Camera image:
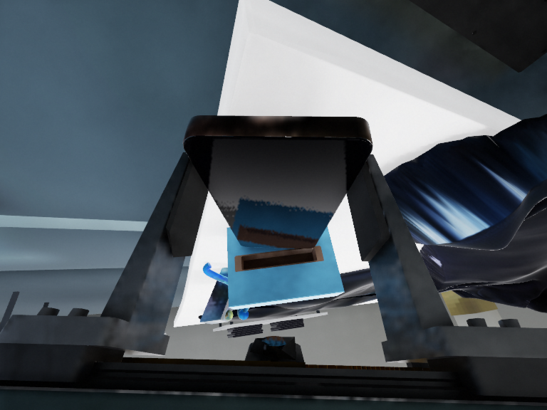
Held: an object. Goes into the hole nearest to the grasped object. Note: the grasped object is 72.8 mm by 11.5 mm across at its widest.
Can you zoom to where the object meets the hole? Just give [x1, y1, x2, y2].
[180, 10, 450, 280]
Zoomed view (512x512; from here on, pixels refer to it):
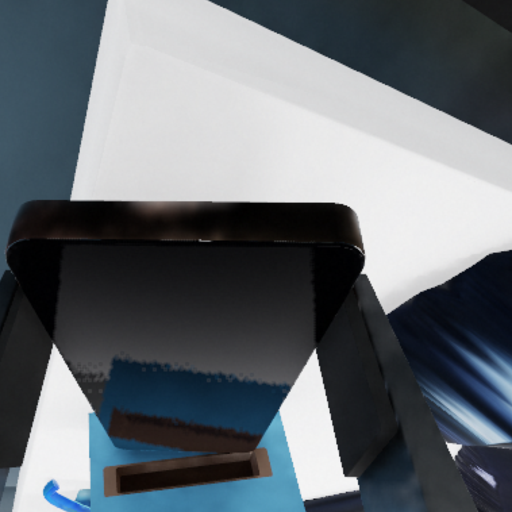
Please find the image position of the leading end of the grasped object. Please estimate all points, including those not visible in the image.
(184, 441)
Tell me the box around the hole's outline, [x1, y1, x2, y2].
[115, 450, 260, 493]
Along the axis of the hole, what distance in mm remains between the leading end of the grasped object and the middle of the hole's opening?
Unclear from this far: roughly 0 to 22 mm. A closer look would settle it.
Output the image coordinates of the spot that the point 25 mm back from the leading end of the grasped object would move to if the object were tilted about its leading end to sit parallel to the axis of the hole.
(184, 423)
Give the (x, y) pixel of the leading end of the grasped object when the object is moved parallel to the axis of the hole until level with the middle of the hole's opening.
(184, 443)
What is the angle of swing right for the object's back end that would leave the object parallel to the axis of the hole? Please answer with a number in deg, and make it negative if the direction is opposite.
+0.3
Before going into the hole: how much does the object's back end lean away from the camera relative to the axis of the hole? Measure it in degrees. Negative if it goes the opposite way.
-4.0
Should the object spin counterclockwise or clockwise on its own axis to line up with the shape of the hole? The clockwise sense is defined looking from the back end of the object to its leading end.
Counterclockwise
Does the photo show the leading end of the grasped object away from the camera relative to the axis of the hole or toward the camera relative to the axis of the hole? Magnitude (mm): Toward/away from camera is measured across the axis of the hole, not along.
15 mm away
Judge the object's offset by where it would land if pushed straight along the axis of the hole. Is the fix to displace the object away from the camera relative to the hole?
No
